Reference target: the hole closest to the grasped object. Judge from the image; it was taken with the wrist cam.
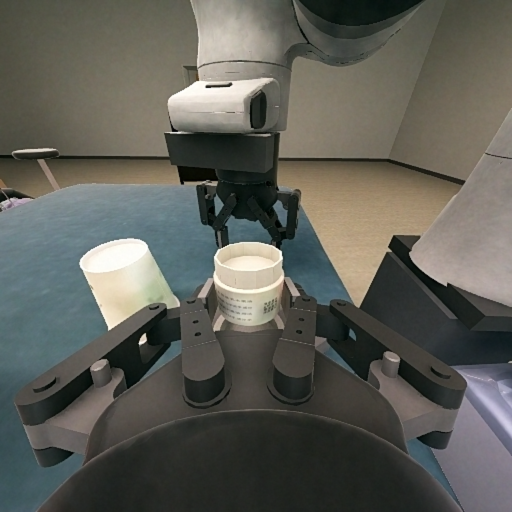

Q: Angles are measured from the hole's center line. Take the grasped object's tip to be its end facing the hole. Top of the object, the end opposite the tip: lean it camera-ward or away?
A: Camera-ward
